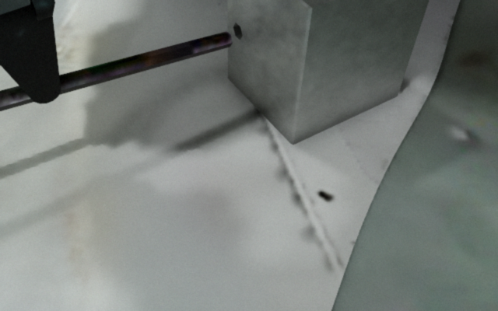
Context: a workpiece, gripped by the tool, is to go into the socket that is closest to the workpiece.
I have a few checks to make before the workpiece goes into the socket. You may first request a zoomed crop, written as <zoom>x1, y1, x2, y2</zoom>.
<zoom>140, 0, 260, 120</zoom>
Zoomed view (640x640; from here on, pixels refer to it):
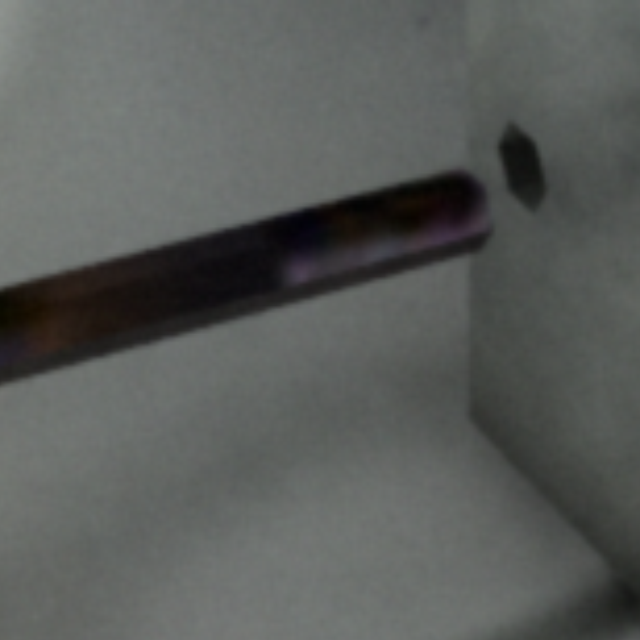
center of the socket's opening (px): (522, 167)
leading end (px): (472, 208)
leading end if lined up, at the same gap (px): (469, 185)
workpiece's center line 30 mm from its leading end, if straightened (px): (57, 350)
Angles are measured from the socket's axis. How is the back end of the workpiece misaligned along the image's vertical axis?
Tilted up
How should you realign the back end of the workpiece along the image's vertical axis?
Tilt it down
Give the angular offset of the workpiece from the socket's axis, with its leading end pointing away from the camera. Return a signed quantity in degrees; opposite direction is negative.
3
